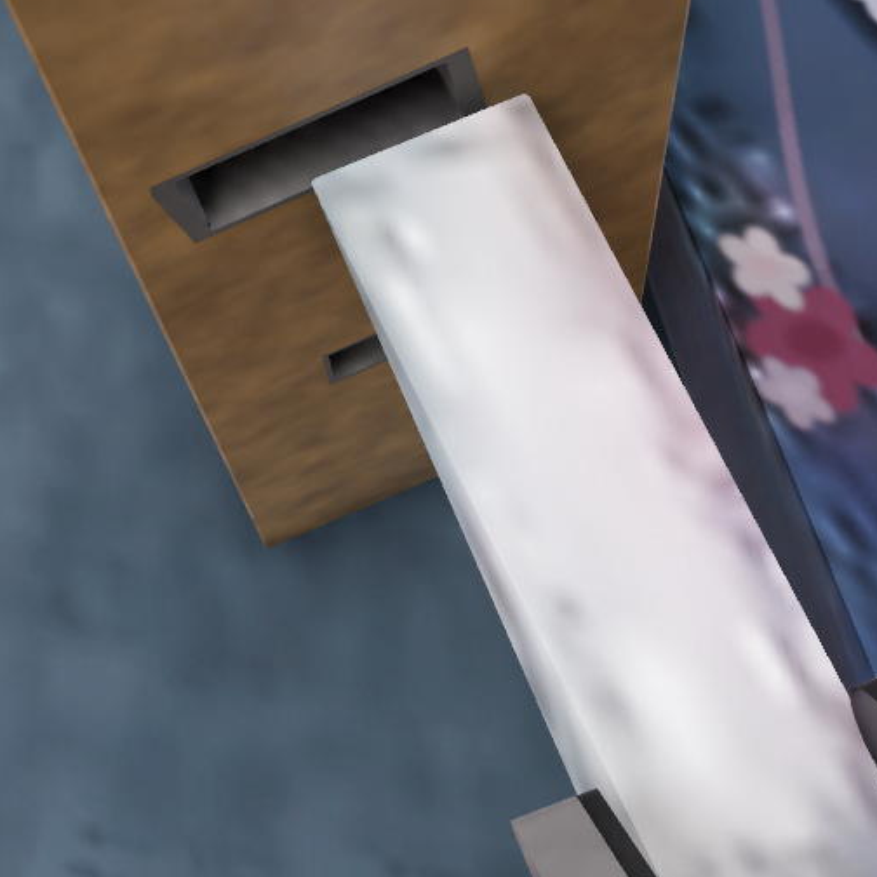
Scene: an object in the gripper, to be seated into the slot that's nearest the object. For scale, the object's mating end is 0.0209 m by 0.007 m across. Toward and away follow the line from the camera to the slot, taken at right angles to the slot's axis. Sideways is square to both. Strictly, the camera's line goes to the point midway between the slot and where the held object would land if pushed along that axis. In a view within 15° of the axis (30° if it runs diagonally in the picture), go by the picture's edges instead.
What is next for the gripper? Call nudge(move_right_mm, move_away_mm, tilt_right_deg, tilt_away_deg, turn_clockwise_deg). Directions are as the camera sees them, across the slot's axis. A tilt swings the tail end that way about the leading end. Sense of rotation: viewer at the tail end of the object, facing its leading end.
nudge(-6.9, -5.4, 2, -9, -6)
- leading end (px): (416, 148)
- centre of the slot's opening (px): (323, 150)
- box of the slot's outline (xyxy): [176, 64, 464, 229]
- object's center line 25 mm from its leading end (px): (546, 414)
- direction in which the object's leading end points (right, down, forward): [-0.35, -0.89, 0.31]
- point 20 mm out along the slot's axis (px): (426, 352)
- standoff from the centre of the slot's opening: 1.2 mm
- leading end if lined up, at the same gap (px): (329, 162)
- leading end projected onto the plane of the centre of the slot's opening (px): (410, 137)
